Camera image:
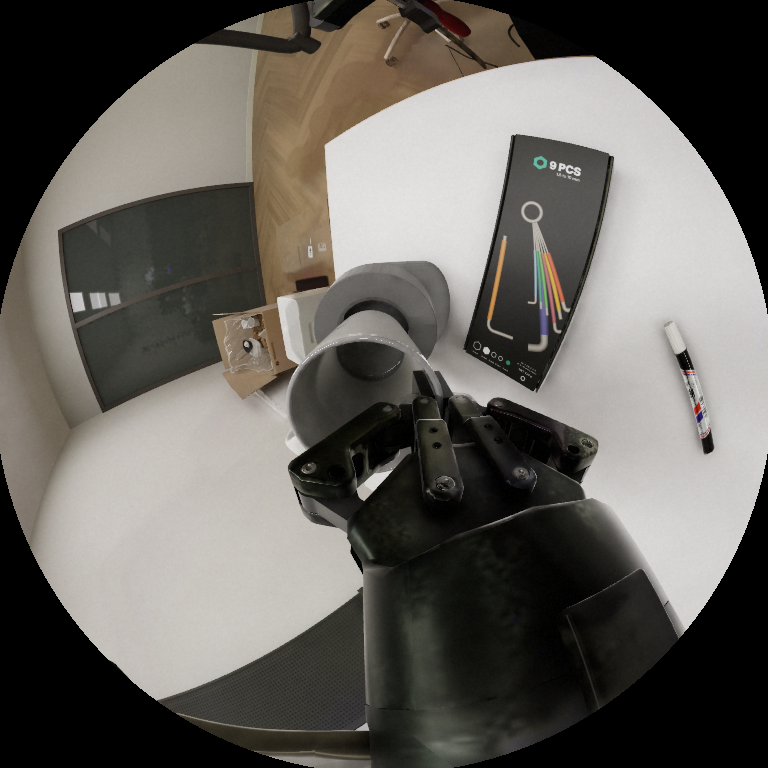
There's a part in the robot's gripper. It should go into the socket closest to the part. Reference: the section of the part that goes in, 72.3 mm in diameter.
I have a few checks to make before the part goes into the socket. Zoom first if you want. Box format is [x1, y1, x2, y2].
[250, 240, 500, 490]
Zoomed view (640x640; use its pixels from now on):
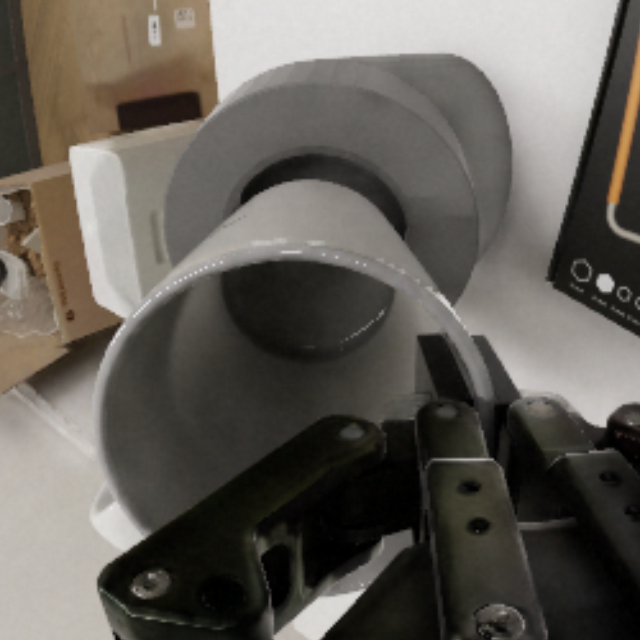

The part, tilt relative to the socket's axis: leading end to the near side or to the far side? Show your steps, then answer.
If it were straight, the part would be seen about 30° from end-on
It's seen about 16° from end-on
Its rear end leans 30 - 16 = 14° to the near side, so its leading end points to the far side
So: far side

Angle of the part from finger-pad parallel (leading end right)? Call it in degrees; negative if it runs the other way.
1

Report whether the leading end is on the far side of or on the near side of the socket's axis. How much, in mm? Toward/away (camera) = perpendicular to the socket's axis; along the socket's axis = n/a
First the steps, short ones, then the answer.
Leading end at [309, 272], socket at [318, 238]
Gap along the axis ≈ 28.0 mm
Pushed straight in, it lands at [316, 238]
Its miss has a component of 0.5 px to the far side
Scale that way ≈ 2.17 px/mm
Offset = 0.5 / 2.17 = 0.2 mm
So: 0.2 mm to the far side

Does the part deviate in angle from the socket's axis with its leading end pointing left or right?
left

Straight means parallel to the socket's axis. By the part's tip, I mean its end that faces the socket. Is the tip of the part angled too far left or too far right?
Too far left

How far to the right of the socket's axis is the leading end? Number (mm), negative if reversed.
-0.6

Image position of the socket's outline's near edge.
[336, 156]

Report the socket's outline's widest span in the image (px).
178

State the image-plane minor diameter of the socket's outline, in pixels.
158

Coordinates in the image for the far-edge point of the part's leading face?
[292, 356]

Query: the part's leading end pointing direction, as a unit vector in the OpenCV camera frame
[-0.02, -0.41, 0.91]
